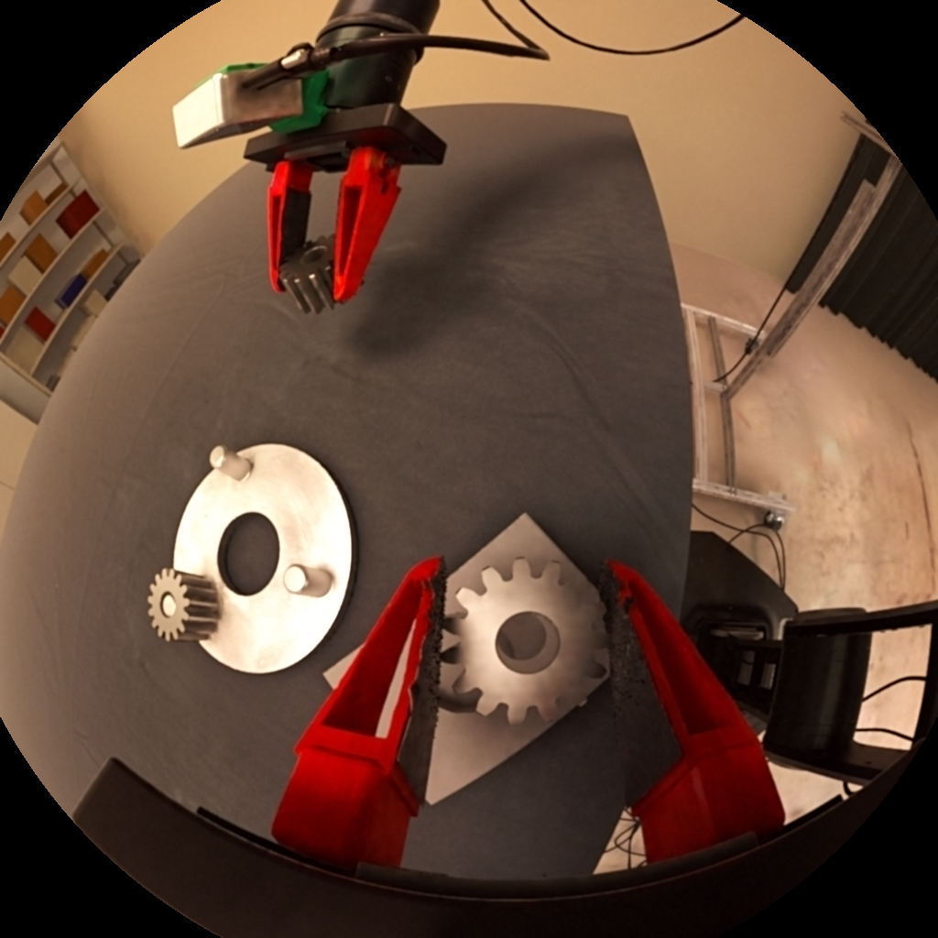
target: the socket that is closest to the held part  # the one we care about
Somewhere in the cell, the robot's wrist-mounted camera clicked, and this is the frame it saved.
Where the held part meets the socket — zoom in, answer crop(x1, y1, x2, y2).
crop(410, 460, 750, 800)
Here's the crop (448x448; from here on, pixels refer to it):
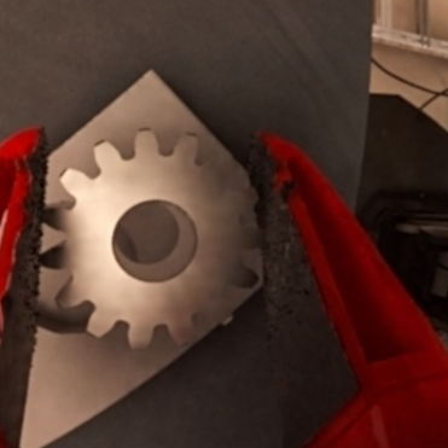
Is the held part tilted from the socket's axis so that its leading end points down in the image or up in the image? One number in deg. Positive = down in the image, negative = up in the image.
1.0
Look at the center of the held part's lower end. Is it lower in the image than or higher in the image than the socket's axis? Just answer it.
higher
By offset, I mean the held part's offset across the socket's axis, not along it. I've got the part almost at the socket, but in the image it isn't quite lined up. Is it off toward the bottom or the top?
top
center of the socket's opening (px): (67, 268)
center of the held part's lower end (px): (147, 233)
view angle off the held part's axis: 4.6°
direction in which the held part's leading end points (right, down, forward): [0.09, 0.39, 0.92]
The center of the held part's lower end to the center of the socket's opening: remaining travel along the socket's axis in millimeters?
Hard to tell from nearly end-on: probably 32 to 49 mm. A side view would settle it.
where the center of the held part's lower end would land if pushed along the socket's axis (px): (142, 223)
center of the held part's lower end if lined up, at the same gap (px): (45, 293)
